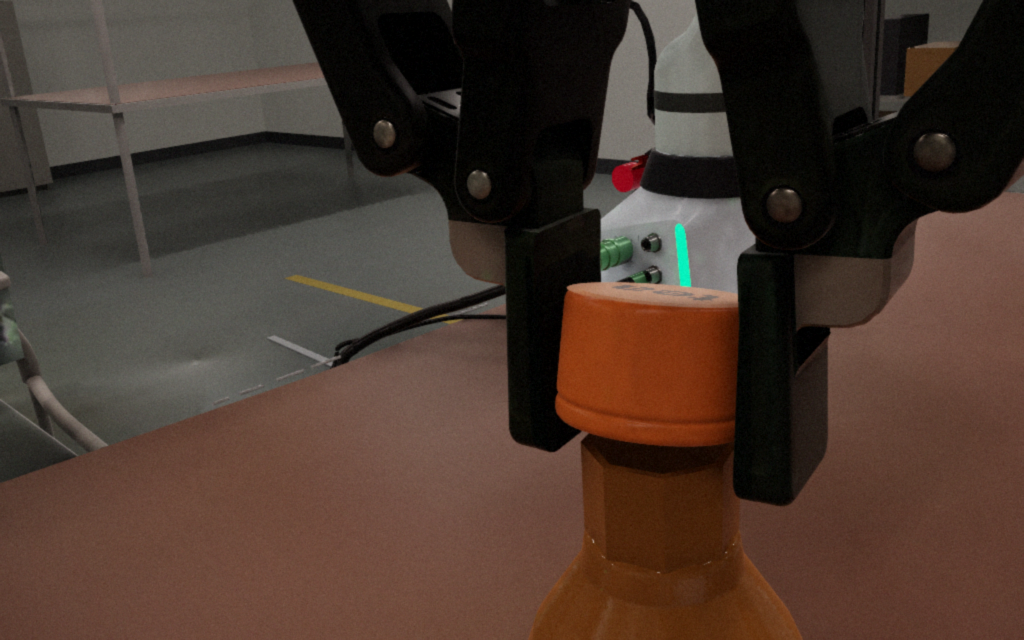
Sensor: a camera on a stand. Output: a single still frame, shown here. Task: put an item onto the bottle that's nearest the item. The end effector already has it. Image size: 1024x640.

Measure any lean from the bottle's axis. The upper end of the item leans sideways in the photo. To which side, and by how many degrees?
Right, 6°

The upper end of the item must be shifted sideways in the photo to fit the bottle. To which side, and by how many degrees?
Left, 6°

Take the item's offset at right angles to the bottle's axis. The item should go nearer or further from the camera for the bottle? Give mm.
Further, 2.3 mm.

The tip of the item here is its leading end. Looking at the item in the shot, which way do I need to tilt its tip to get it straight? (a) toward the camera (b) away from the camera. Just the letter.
b

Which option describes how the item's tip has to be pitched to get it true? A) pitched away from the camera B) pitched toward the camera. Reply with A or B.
A

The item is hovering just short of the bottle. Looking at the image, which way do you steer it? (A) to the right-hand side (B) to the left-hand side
A

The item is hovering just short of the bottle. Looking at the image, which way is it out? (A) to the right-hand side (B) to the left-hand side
B
